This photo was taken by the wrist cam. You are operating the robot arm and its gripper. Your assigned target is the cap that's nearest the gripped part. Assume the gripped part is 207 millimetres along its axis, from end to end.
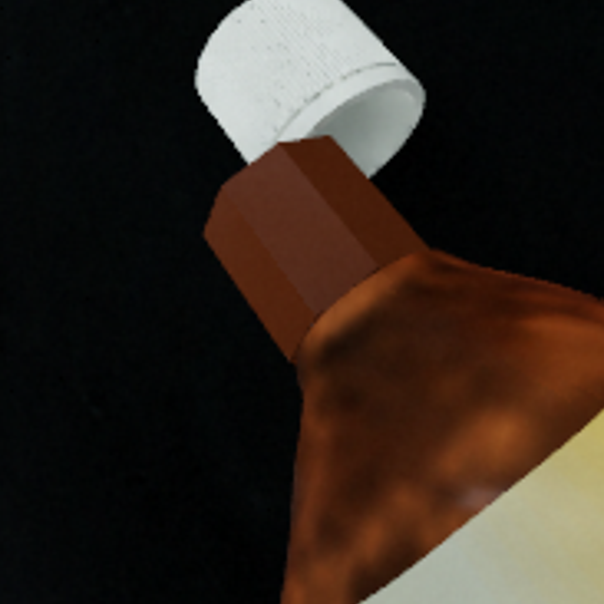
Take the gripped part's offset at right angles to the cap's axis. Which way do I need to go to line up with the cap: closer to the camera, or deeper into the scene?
Deeper into the scene.

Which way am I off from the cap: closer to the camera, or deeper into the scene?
Closer to the camera.

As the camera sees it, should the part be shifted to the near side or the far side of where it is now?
the far side

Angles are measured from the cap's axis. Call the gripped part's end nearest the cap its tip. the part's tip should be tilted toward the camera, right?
yes

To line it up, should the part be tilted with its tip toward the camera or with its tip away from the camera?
Tilt it 6° with its tip toward the camera.

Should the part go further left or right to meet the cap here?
right

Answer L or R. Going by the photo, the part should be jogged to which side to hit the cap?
R

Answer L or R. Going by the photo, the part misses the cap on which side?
L
